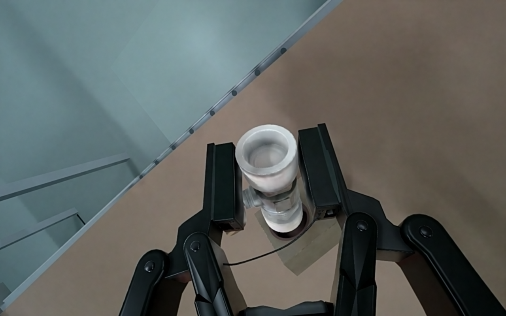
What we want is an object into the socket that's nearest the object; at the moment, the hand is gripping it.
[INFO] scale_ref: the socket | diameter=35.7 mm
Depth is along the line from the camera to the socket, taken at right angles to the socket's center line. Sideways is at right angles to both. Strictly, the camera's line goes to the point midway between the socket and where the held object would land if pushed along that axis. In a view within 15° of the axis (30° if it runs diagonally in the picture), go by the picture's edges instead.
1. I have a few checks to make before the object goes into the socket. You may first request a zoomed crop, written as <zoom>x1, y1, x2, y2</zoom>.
<zoom>190, 100, 370, 280</zoom>
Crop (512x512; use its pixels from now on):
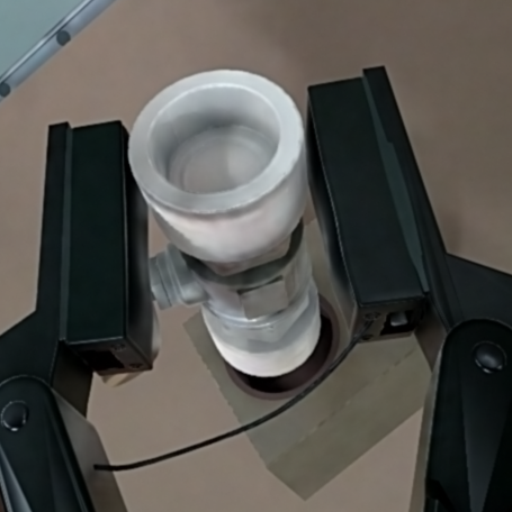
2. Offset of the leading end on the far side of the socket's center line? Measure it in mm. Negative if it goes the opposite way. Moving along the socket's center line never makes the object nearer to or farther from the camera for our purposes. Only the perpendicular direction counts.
-0.7
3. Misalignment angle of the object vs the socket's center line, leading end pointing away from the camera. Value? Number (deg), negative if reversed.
+17
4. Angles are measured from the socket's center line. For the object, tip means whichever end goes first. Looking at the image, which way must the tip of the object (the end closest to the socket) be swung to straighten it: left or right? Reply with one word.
right
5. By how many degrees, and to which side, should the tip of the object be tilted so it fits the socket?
9° to the right
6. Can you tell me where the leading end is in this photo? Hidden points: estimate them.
[265, 322]
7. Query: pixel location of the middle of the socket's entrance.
[279, 339]
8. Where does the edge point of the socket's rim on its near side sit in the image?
[311, 378]
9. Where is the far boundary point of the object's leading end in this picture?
[234, 282]
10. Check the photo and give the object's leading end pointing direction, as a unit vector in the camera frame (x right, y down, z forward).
[0.20, 0.55, 0.81]
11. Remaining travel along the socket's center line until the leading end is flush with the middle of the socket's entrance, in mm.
12.4 mm
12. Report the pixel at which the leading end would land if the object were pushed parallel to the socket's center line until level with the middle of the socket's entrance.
[280, 340]
